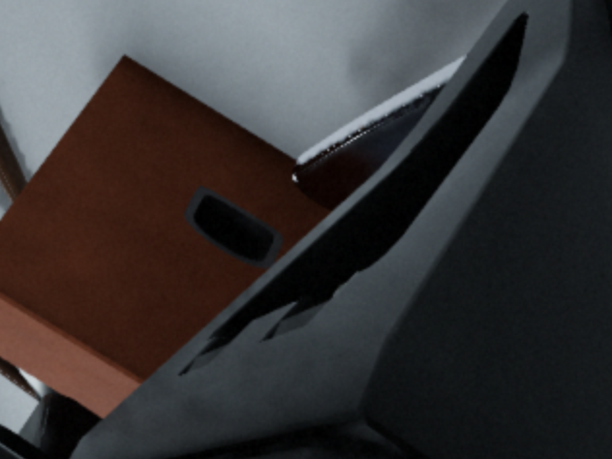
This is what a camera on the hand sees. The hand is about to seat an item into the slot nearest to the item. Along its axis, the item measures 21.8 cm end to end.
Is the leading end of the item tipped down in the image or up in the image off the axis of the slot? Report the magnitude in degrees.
up, 5°

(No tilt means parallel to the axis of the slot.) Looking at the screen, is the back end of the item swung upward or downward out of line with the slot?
downward

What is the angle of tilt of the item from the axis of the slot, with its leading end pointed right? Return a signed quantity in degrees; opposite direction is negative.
-5

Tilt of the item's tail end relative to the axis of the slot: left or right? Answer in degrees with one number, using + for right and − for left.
5

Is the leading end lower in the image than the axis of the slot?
yes
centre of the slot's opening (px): x=233, y=229
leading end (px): x=313, y=194
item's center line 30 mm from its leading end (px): x=380, y=150
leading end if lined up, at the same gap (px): x=276, y=177
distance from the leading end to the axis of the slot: 8.9 mm
